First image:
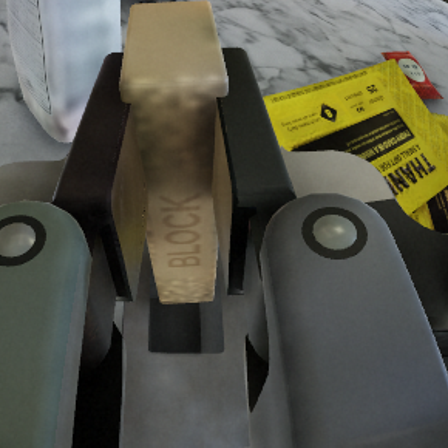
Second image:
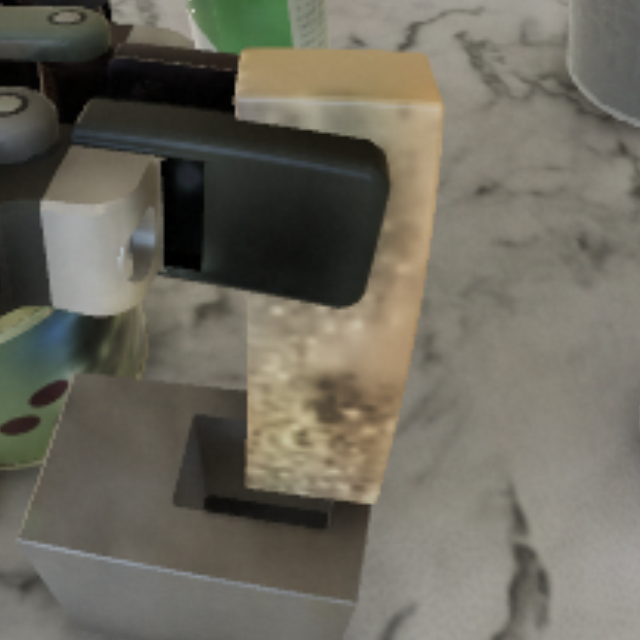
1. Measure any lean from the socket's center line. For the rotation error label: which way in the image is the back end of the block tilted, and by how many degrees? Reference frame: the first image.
Left, 9°

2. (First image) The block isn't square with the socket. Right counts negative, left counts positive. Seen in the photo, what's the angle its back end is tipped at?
9°

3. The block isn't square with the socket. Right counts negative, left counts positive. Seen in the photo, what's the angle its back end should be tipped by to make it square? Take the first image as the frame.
-9°

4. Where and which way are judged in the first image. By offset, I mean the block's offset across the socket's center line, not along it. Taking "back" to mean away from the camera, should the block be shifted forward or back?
forward

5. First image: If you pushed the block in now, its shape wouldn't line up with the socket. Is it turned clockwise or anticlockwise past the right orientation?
It's turned anticlockwise past it.

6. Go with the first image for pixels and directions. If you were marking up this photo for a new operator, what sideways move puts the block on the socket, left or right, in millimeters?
Right, 4 mm

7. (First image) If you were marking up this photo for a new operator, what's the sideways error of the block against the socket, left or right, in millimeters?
Left, 4 mm

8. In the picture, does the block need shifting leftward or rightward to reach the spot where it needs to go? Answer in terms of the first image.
It needs shifting rightward.
